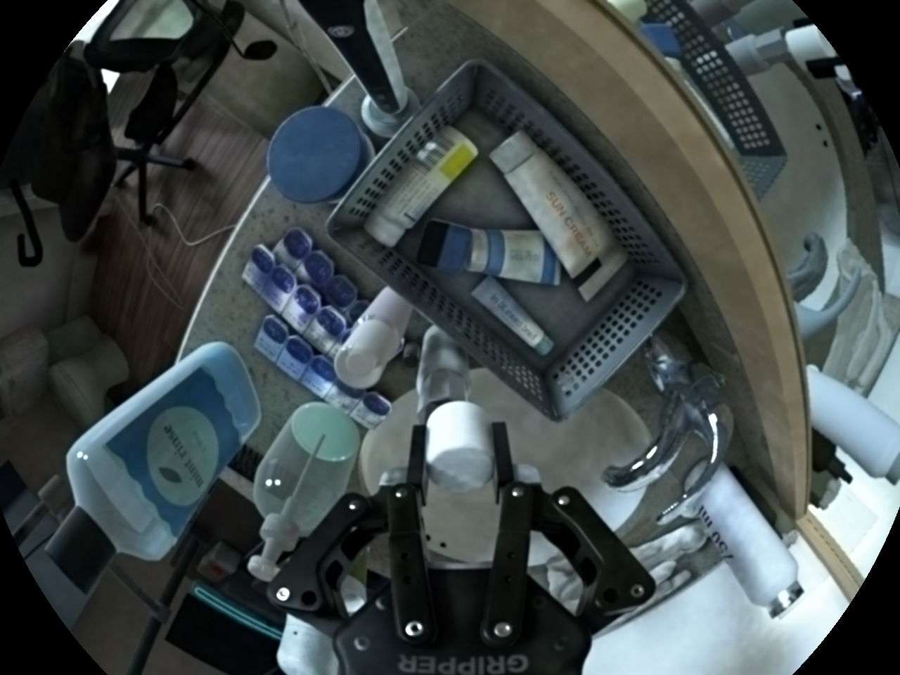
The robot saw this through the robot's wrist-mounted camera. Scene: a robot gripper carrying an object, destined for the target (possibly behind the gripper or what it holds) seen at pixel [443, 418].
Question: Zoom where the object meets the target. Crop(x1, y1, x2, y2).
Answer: crop(380, 330, 540, 490)
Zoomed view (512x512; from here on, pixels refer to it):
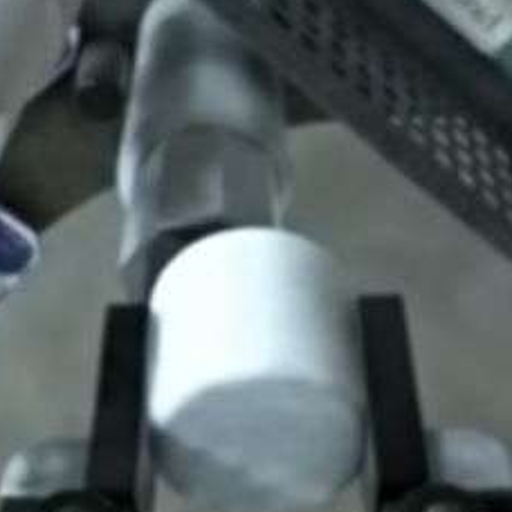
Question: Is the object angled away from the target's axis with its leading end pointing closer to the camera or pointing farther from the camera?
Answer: Closer
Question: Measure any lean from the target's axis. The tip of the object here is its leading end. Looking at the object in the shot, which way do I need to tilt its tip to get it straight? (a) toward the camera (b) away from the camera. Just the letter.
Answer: b
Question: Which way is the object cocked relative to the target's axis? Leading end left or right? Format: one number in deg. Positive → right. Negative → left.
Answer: 0
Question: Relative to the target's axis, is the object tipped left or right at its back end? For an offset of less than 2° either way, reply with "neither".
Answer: neither
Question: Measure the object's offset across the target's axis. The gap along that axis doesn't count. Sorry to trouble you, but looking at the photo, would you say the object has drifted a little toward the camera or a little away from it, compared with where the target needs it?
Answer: away
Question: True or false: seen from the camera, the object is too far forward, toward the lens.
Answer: False
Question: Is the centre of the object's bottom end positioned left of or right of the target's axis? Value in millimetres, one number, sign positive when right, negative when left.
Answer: 8.3
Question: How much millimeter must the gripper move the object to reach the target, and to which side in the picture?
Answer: 8.3 mm to the left
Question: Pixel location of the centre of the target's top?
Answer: (203, 284)
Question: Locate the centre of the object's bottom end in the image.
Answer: (253, 306)
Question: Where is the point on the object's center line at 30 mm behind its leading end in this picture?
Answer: (258, 431)
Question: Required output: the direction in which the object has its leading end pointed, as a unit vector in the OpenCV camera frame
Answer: [0.00, -0.40, 0.92]
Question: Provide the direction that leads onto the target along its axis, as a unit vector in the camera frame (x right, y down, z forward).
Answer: [-0.01, -0.35, 0.94]
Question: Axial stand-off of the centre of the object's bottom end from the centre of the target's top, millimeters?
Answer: 2.9 mm
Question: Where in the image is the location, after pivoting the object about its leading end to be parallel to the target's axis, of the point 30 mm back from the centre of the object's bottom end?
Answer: (259, 425)
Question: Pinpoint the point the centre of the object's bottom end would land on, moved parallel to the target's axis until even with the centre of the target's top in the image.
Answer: (253, 296)
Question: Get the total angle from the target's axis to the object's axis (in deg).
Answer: 3°
